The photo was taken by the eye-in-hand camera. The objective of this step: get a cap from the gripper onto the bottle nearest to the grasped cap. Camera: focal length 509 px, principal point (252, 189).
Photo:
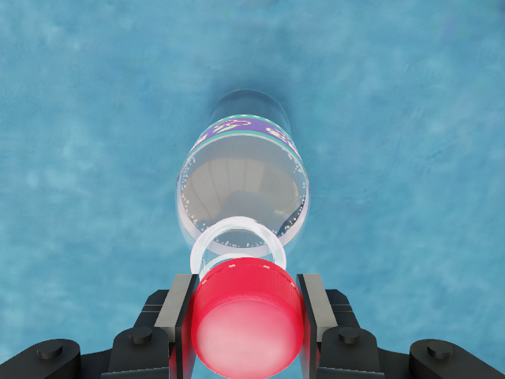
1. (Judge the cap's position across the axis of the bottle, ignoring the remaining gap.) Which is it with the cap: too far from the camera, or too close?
Too close to the camera, 2.3 mm.

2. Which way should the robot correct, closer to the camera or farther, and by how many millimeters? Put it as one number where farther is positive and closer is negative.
+2.3 mm

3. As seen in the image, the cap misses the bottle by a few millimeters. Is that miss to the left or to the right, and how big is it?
To the right, 3.5 mm

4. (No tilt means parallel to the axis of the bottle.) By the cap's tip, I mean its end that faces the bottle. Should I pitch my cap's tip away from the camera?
Yes.
